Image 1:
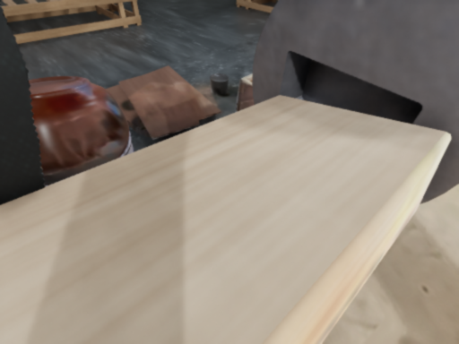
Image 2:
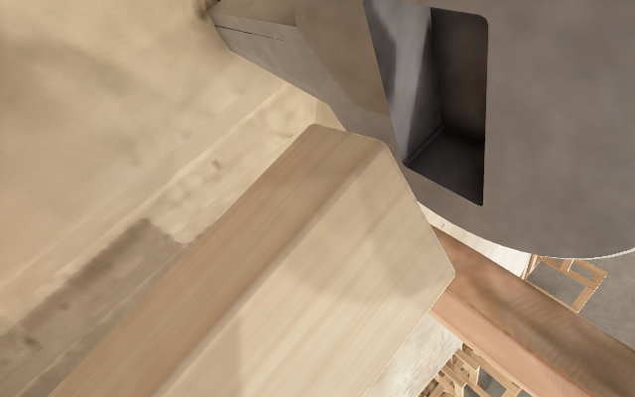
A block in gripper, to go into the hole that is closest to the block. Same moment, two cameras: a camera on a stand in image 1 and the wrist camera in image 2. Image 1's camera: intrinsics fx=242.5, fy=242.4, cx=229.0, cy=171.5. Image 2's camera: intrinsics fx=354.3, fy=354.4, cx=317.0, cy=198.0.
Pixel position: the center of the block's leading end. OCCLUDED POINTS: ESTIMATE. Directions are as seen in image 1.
(339, 145)
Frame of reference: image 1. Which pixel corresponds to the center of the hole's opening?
(332, 107)
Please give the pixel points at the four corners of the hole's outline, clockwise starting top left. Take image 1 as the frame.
(288, 49), (425, 105), (380, 170), (276, 109)
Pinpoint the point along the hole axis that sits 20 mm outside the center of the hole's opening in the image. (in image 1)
(295, 126)
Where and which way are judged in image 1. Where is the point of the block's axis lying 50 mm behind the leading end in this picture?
(208, 237)
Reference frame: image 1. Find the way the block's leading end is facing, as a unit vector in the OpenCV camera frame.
[0.75, -0.42, 0.52]
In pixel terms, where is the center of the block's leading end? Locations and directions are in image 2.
(390, 201)
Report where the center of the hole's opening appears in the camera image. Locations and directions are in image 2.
(430, 116)
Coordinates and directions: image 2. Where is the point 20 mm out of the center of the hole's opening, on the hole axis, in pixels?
(366, 180)
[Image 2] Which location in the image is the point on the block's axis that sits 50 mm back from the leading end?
(240, 376)
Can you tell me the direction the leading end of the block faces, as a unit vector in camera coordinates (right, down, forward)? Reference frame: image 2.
[0.66, -0.73, 0.19]
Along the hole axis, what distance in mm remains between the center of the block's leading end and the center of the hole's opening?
16 mm
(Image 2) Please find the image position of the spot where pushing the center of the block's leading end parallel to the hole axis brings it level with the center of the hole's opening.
(433, 157)
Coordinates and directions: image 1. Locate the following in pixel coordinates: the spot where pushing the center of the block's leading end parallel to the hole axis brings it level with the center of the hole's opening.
(366, 127)
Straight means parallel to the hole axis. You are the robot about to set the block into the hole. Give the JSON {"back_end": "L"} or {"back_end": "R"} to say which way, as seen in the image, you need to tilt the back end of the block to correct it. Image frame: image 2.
{"back_end": "L"}
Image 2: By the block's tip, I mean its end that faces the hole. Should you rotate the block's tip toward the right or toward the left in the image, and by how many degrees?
Toward the right, 4°
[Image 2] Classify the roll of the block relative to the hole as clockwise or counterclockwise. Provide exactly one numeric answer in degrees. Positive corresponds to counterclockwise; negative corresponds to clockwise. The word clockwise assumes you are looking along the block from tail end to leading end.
13
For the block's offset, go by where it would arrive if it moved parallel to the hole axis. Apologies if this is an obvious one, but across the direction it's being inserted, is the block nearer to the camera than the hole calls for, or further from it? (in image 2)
further
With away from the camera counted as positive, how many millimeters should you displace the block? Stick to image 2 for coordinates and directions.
-12 mm
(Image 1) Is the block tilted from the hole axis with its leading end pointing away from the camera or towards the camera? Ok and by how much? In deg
away, 4°
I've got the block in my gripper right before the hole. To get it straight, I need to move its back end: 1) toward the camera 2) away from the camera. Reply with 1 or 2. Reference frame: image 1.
2
